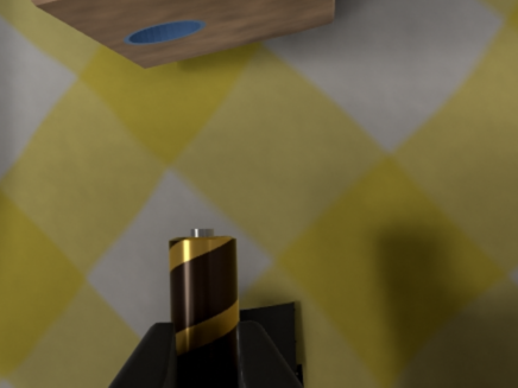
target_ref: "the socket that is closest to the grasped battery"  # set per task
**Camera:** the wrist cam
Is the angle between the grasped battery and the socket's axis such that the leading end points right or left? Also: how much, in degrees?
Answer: 10° right
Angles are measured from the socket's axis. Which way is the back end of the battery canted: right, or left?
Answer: It's canted left.
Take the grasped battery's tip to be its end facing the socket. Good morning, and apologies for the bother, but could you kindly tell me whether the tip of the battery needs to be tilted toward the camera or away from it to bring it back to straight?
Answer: Toward
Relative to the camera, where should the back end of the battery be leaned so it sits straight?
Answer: Away from the camera
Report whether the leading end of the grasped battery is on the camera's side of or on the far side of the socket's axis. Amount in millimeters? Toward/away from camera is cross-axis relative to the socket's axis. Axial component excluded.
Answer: 1.8 mm to the camera's side
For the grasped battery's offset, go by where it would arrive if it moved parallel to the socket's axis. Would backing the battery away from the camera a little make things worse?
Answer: No
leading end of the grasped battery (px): (202, 228)
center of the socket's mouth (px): (164, 32)
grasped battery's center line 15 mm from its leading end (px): (205, 329)
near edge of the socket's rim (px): (163, 24)
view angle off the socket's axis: 78°
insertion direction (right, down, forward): [-0.21, -0.97, 0.12]
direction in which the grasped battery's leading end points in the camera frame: [-0.03, -0.99, 0.16]
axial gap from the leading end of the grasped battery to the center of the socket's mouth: 31.6 mm
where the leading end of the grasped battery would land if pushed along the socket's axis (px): (161, 31)
